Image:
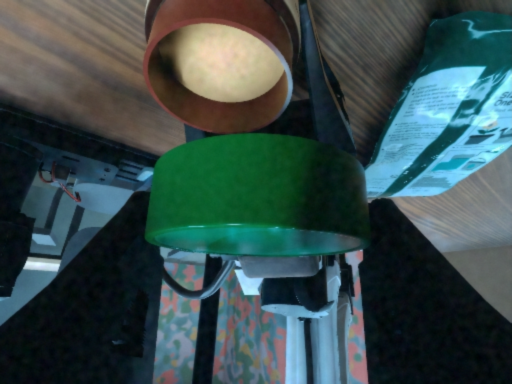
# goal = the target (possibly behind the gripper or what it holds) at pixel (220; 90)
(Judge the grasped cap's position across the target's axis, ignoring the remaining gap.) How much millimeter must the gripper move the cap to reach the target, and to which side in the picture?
17 mm to the left
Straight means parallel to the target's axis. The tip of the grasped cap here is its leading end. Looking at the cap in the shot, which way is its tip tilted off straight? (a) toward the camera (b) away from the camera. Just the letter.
a
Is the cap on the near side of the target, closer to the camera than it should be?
Yes
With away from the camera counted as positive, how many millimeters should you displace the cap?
2 mm
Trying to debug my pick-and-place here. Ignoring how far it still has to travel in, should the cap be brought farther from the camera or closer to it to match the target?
Farther
